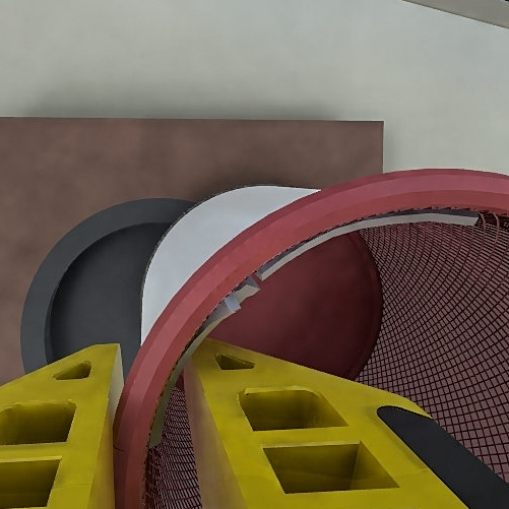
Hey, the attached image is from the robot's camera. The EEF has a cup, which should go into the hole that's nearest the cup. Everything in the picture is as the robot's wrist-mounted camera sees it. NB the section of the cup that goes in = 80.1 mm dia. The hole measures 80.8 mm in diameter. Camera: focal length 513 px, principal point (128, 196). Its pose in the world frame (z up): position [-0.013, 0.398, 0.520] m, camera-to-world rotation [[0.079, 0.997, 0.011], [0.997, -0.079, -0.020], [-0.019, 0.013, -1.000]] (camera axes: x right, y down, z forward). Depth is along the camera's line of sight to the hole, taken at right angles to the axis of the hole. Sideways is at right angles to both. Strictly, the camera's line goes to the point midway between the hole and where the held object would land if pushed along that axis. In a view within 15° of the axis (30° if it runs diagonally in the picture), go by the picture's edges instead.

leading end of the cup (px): (261, 304)
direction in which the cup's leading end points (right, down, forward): [0.01, -0.07, 1.00]
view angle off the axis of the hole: 16°
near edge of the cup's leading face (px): (204, 198)
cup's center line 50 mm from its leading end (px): (314, 364)
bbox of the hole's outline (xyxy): [44, 222, 276, 453]
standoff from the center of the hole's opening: 8 mm
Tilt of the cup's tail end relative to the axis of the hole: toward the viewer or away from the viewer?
away
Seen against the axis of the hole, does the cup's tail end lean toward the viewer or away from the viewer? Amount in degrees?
away, 3°
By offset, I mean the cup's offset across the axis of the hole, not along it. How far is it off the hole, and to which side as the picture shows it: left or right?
36 mm to the right
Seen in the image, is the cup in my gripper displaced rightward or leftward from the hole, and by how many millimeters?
Rightward, 36 mm
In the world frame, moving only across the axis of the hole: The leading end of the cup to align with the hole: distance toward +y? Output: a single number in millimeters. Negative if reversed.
-34
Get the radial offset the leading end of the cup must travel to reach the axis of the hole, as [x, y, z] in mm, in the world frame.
[11.2, -34.1, 0.0]
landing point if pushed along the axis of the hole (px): (255, 298)
